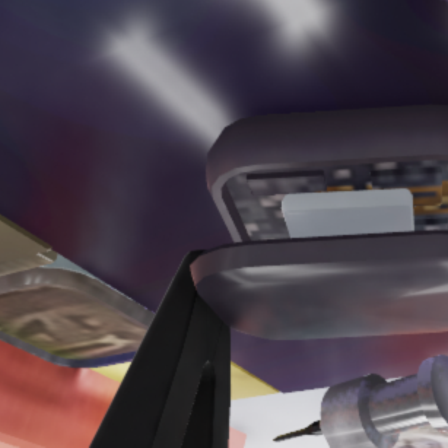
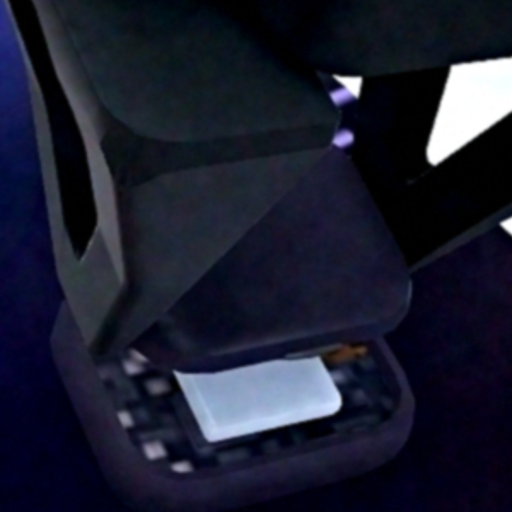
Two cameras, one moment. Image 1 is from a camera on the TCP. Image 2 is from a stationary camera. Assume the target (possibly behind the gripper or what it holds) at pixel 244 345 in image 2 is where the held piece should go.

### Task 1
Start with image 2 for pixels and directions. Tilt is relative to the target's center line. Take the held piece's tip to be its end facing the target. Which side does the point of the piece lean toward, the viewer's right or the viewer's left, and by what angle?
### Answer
The viewer's left, 4°
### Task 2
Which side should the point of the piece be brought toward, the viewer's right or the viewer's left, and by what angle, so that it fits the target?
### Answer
The viewer's right, 4°
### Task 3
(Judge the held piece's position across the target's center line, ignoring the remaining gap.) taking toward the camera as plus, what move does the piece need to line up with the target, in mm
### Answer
+7.6 mm
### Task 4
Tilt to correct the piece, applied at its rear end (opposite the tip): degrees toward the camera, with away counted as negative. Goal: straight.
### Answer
-5°
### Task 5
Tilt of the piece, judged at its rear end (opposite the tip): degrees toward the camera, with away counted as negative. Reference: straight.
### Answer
5°
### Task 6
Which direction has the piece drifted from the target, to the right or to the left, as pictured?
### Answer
It has drifted to the left.
